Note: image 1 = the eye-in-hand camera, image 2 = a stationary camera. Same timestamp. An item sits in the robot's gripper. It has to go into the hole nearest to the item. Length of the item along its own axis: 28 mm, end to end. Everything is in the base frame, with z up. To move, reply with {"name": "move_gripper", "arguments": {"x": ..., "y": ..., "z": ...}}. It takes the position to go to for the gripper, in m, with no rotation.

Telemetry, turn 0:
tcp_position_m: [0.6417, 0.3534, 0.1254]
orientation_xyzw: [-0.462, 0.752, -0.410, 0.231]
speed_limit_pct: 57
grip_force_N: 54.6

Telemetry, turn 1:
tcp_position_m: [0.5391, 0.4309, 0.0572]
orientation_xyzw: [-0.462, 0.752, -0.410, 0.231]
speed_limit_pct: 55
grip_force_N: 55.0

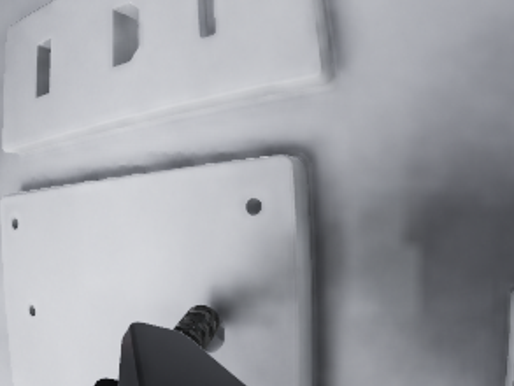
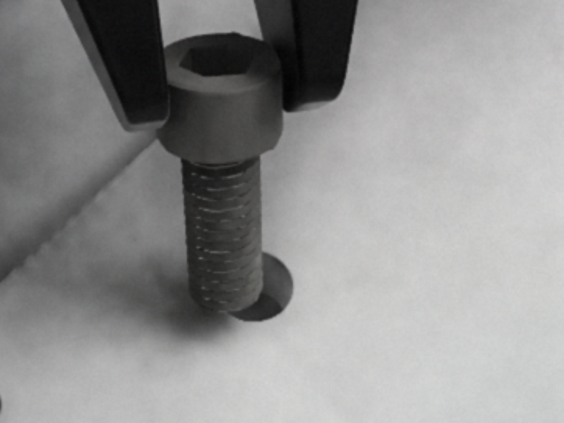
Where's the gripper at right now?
[0.5391, 0.4309, 0.0572]
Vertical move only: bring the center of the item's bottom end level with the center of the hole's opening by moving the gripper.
{"name": "move_gripper", "arguments": {"x": 0.5391, "y": 0.4309, "z": 0.0540}}
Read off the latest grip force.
55.0 N
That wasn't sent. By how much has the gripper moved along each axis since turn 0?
[-0.1026, 0.0775, -0.0682]
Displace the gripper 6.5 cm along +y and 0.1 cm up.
{"name": "move_gripper", "arguments": {"x": 0.5391, "y": 0.4959, "z": 0.0582}}
